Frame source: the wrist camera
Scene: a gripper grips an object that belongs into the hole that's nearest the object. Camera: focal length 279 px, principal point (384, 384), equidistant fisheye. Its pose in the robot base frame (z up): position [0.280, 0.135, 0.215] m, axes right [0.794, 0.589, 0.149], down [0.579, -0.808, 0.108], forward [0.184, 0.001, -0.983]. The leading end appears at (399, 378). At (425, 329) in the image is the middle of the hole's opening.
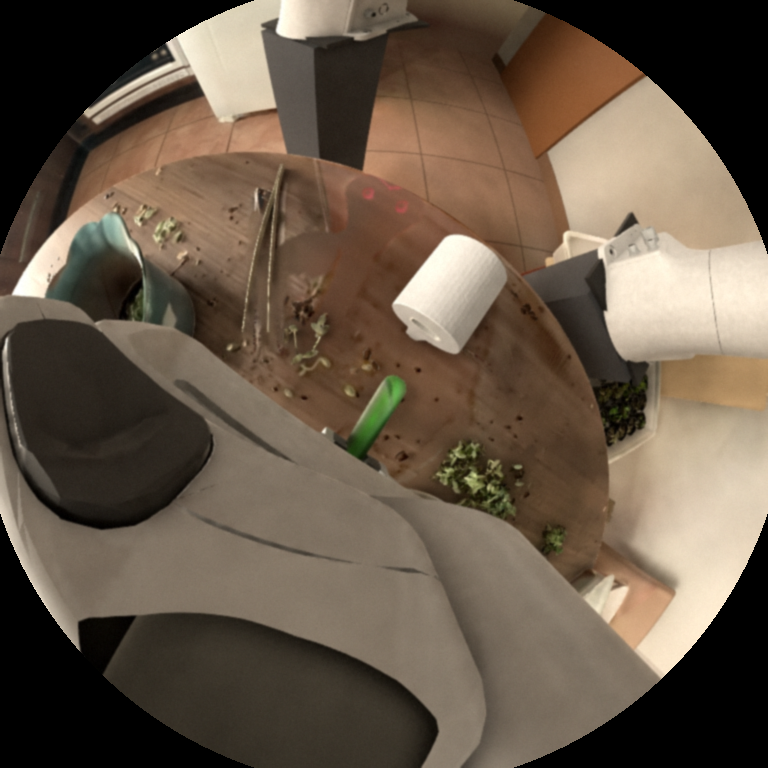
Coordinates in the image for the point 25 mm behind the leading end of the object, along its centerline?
(376, 413)

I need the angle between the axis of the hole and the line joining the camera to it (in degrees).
76

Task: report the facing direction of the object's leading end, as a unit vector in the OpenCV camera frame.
[0.54, -0.83, 0.15]

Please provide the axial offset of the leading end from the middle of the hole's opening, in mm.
33.9

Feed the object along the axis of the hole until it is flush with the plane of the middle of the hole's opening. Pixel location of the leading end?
(432, 333)

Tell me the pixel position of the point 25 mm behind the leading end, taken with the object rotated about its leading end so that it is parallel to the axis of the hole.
(375, 412)

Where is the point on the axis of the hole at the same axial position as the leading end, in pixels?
(392, 373)

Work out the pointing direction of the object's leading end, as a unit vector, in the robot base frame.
[-0.02, 0.99, -0.16]

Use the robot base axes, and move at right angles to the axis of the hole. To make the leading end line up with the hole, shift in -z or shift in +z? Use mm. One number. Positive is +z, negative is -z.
-2.8

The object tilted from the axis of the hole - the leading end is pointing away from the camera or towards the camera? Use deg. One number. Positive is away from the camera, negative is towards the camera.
9

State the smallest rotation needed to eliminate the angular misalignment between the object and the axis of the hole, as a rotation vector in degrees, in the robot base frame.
[9, 0, -1]

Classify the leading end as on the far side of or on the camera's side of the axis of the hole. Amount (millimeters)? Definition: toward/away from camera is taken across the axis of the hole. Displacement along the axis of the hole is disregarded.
Can't tell exactly from this view: somewhere between 8.0 mm to the camera's side and 4.0 mm to the far side. I'd look again from closer, or from another side.

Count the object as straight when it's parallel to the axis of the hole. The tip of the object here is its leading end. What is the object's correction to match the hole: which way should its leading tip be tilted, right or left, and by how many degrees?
Right, 3 degrees

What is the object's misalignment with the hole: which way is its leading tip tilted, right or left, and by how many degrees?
Left, 3 degrees

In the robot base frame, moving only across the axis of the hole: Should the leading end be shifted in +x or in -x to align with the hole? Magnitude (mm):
4.6 mm -x
